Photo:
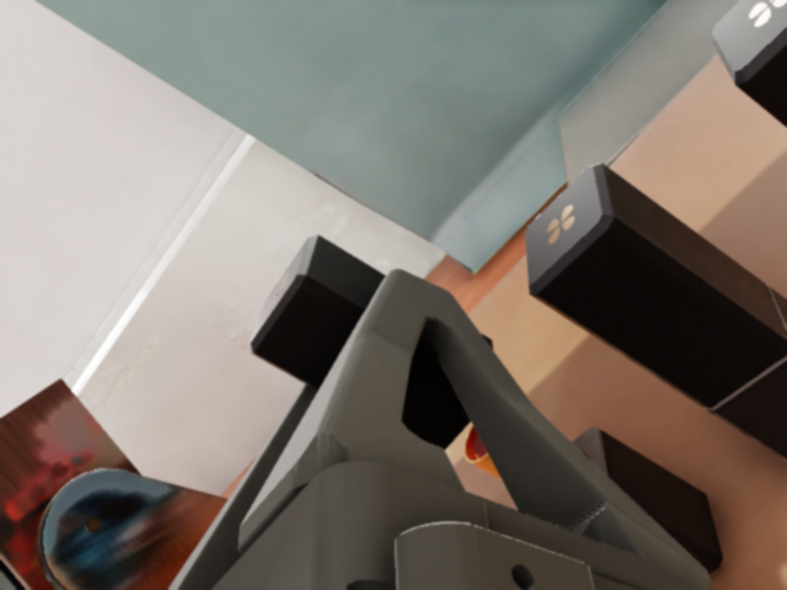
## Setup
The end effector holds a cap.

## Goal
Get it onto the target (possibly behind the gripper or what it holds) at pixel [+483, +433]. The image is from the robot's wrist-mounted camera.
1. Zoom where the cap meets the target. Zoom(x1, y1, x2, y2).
zoom(320, 260, 630, 570)
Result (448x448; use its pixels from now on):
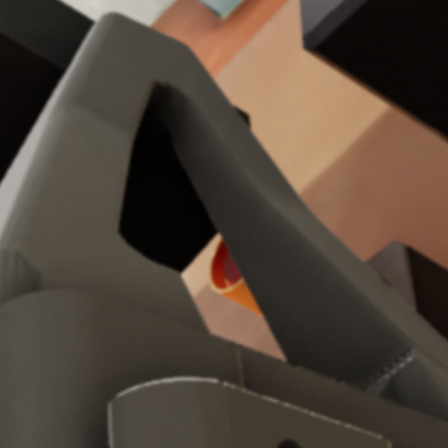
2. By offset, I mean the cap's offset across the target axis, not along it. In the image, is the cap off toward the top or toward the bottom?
Top
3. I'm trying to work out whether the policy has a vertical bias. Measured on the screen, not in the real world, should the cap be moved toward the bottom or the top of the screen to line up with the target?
Bottom
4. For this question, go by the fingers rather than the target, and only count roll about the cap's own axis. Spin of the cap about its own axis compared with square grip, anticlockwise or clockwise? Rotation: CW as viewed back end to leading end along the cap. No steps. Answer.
anticlockwise
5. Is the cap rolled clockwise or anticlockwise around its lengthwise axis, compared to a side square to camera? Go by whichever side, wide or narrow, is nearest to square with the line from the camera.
clockwise
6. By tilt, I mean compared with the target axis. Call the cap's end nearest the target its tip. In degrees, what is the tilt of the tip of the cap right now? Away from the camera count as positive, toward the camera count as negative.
-4.9°
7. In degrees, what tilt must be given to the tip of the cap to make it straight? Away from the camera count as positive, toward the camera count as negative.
+4.9°
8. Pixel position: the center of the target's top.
[237, 250]
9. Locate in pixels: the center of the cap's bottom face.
[208, 197]
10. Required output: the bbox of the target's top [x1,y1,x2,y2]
[208, 209, 266, 292]
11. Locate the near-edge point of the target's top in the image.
[256, 262]
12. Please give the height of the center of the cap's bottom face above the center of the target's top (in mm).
8.0 mm
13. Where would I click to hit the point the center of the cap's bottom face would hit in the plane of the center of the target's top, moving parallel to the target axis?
[252, 223]
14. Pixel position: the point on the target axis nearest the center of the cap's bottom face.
[193, 225]
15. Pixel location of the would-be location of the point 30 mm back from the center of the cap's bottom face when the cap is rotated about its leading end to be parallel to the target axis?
[33, 94]
